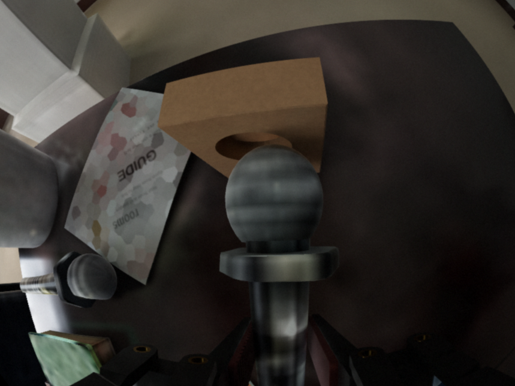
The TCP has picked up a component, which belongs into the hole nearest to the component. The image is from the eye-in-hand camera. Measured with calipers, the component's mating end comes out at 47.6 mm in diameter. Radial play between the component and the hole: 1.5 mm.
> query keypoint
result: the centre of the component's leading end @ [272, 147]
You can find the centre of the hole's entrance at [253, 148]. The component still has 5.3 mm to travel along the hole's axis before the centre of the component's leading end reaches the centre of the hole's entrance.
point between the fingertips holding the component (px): [282, 334]
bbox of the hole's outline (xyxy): [215, 132, 291, 161]
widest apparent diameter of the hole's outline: 77 px
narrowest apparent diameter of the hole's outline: 29 px
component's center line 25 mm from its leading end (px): [273, 189]
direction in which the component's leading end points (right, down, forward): [-0.03, -0.97, 0.23]
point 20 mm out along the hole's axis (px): [253, 178]
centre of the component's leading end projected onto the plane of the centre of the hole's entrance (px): [272, 139]
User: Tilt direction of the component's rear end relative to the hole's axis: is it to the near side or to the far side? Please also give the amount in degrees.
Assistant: 1° to the far side
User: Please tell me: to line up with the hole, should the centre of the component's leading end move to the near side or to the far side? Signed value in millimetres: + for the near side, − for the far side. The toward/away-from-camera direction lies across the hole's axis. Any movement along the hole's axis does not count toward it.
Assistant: -15.3
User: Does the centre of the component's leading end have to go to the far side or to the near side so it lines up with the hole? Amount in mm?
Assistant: 15.3 mm to the far side
